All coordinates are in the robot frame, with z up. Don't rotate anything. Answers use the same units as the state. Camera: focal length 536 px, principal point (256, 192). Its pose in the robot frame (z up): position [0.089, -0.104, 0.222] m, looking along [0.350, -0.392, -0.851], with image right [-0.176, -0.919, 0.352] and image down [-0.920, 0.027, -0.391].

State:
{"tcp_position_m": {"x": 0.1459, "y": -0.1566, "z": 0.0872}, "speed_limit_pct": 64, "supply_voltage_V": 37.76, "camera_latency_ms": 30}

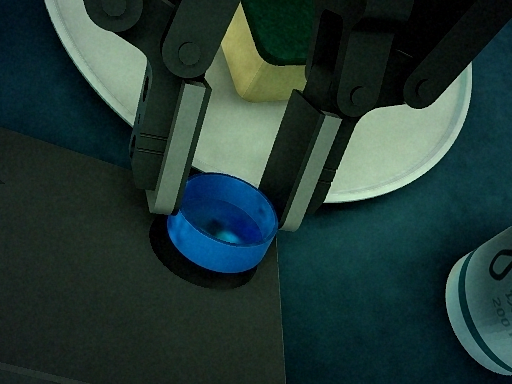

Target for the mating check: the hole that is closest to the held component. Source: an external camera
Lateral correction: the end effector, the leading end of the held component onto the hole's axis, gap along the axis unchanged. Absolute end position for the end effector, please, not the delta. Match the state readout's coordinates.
{"x": 0.1438, "y": -0.1530, "z": 0.0890}
